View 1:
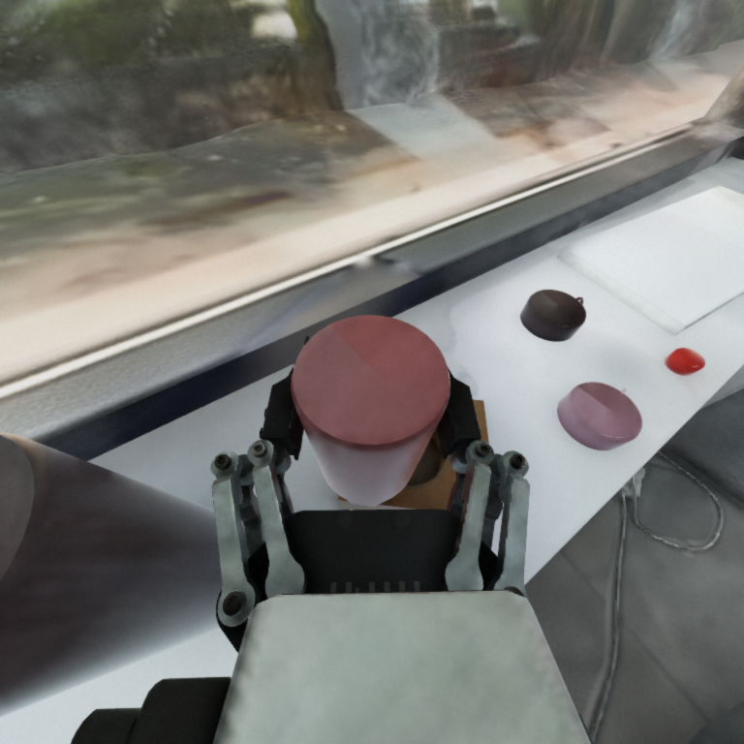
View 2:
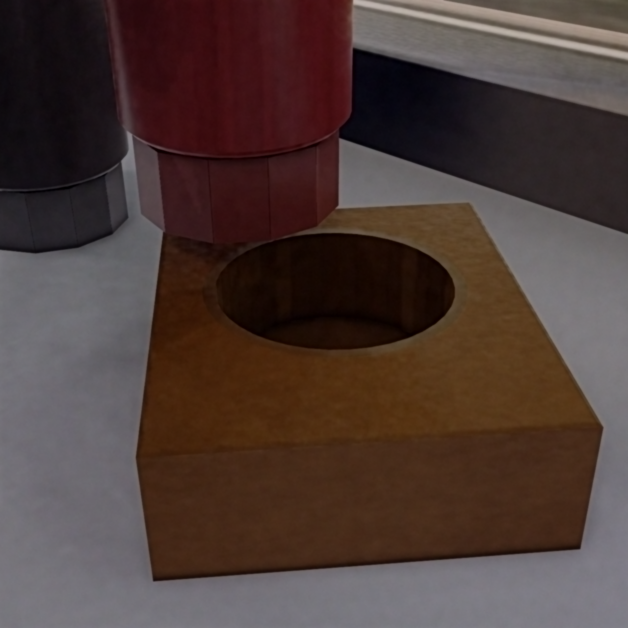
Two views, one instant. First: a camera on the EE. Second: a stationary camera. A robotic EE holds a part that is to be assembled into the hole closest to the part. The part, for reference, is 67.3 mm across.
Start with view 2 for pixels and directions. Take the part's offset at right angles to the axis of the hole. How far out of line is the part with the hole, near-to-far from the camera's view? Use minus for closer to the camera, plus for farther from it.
+31.4 mm
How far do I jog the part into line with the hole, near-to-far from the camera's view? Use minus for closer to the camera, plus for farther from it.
-31.4 mm
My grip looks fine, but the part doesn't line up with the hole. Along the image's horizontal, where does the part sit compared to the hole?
To the left of it.
